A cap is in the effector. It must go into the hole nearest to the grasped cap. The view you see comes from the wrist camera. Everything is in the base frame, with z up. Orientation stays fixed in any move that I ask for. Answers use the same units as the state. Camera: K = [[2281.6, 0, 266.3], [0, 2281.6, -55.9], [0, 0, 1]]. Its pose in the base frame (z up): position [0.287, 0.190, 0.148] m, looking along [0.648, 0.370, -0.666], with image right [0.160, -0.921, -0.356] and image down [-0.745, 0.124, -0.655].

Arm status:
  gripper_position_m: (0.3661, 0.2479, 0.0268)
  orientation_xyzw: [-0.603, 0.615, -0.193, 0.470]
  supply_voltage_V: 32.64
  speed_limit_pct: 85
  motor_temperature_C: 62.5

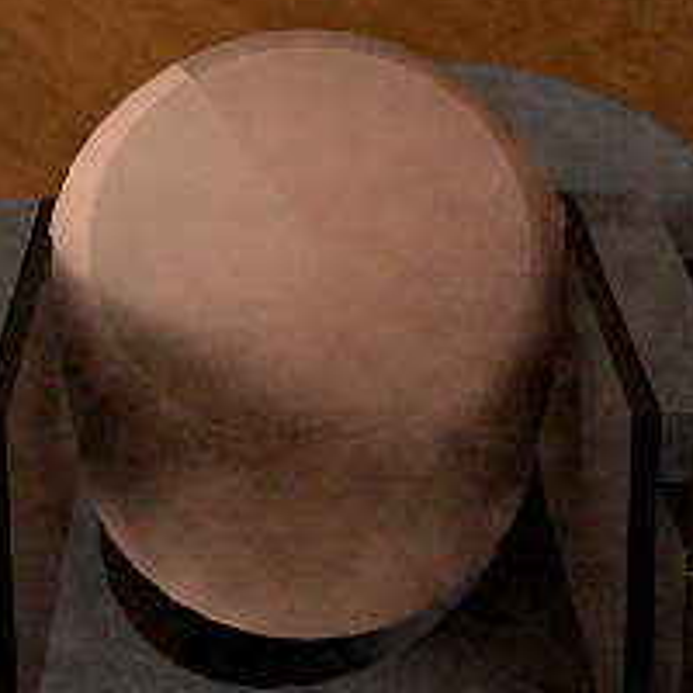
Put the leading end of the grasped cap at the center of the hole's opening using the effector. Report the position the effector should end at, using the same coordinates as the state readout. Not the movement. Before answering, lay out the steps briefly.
Now at (0.3661, 0.2479, 0.0268)
Move by (-0.0003, 0.0030, -0.0083)
x: 0.3661 - 0.0003 = 0.3658
y: 0.2479 + 0.0030 = 0.2509
z: 0.0268 - 0.0083 = 0.0185
Final answer: (0.3658, 0.2509, 0.0185)
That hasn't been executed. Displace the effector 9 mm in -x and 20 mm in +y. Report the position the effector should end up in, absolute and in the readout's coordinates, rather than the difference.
(0.3571, 0.2679, 0.0268)
